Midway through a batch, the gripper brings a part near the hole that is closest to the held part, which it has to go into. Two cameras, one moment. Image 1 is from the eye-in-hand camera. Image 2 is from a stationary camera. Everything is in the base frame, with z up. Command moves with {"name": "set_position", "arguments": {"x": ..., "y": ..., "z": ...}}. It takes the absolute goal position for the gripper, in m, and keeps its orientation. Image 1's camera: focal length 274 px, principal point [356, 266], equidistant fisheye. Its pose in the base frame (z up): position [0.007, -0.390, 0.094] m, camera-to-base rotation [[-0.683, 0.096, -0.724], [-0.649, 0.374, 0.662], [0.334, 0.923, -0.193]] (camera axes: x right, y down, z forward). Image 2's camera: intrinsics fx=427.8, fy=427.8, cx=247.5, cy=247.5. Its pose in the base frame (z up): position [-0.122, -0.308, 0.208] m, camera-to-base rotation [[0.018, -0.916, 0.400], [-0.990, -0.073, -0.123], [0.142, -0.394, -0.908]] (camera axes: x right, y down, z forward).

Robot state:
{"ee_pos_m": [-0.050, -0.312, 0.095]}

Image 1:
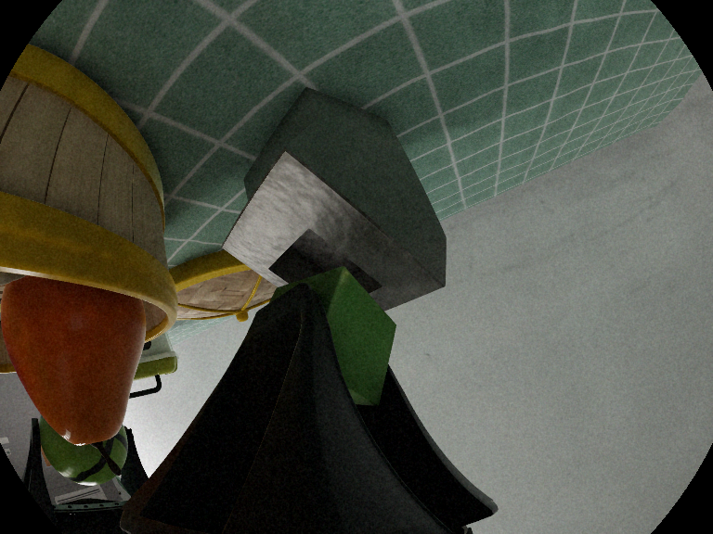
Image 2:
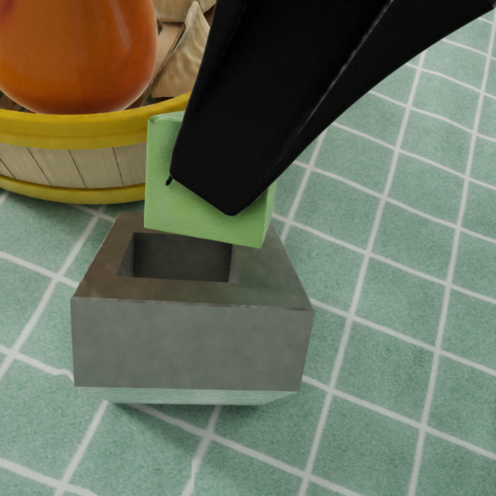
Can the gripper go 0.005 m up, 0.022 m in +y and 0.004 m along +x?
{"name": "set_position", "arguments": {"x": -0.046, "y": -0.290, "z": 0.100}}
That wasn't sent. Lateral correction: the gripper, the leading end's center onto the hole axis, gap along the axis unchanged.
{"name": "set_position", "arguments": {"x": -0.046, "y": -0.302, "z": 0.091}}
